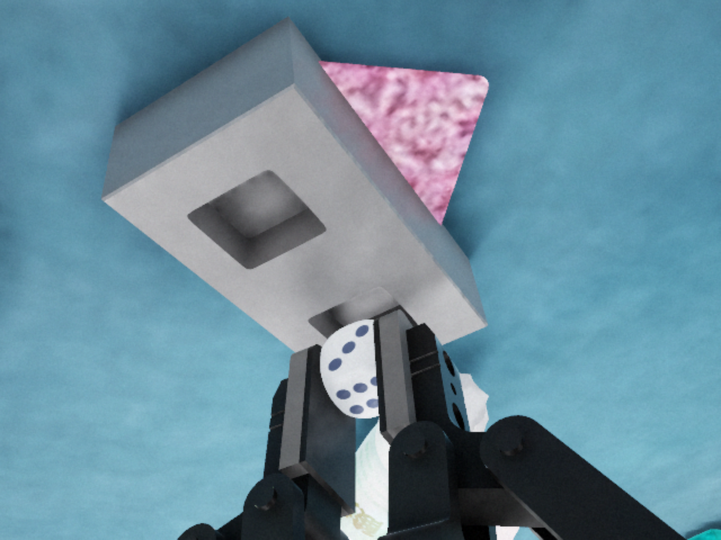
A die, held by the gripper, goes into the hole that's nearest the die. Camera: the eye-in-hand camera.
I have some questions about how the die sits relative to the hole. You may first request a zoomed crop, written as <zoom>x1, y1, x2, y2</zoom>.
<zoom>240, 210, 460, 430</zoom>
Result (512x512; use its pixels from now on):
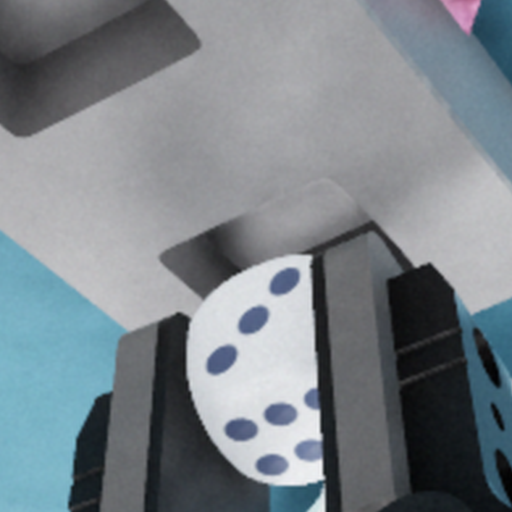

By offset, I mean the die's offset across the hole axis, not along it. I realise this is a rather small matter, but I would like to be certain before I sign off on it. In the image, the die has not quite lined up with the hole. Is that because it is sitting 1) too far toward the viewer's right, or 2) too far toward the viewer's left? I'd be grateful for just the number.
2

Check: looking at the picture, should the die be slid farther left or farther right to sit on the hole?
Farther right

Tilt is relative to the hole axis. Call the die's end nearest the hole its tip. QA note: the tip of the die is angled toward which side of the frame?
Right

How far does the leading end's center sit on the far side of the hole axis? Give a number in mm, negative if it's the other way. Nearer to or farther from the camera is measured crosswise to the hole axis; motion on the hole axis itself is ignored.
-2.9

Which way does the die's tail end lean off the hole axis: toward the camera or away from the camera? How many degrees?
Toward, 10°

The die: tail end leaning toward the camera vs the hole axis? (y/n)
Yes

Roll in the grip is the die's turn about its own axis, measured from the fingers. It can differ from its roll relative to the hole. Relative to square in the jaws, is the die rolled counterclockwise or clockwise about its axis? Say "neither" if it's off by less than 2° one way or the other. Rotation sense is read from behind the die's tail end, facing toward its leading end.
neither

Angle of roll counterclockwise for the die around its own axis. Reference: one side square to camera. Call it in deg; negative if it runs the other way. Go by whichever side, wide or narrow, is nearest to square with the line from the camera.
26
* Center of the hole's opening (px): (290, 264)
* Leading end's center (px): (289, 311)
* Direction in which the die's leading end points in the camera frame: [-0.04, -0.62, 0.79]
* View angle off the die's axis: 44°
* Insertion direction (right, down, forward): [-0.11, -0.74, 0.66]
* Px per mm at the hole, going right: 8.5
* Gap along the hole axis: 8.7 mm
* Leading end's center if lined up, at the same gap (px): (299, 325)
